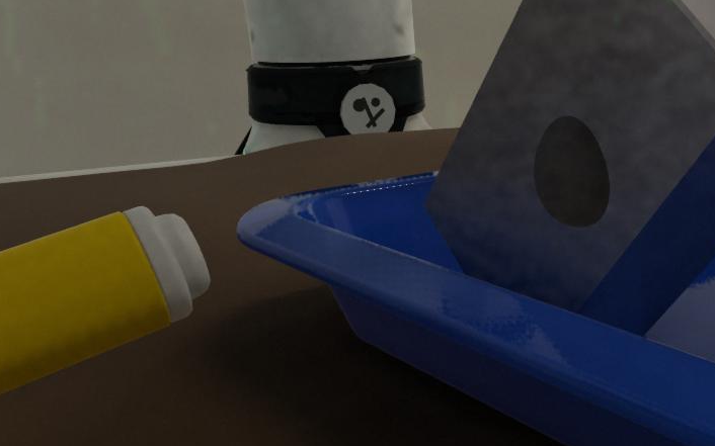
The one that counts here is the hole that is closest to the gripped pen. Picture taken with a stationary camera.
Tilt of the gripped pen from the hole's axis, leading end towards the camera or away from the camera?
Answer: towards

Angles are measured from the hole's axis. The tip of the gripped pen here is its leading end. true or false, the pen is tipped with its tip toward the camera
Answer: true

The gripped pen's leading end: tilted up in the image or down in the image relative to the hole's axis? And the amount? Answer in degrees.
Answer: up, 10 degrees

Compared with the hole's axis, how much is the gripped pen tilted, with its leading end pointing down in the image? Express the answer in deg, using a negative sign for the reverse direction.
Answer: -10

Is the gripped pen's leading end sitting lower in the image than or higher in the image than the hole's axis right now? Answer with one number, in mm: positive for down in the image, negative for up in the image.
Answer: 1

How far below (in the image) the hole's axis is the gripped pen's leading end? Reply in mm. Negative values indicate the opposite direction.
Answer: 1

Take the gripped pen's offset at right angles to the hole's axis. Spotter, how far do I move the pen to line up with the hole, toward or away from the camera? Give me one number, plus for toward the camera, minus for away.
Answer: -2 mm

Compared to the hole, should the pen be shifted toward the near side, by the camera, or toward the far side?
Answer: Toward the far side, 2 mm.
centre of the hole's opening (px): [569, 174]
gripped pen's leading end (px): [196, 251]
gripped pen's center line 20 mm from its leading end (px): [34, 311]
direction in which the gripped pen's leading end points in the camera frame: [0.81, -0.37, 0.44]
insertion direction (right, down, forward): [0.78, -0.21, 0.59]
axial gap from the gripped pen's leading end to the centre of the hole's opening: 67 mm
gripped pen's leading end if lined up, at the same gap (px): [191, 247]
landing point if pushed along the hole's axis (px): [576, 176]
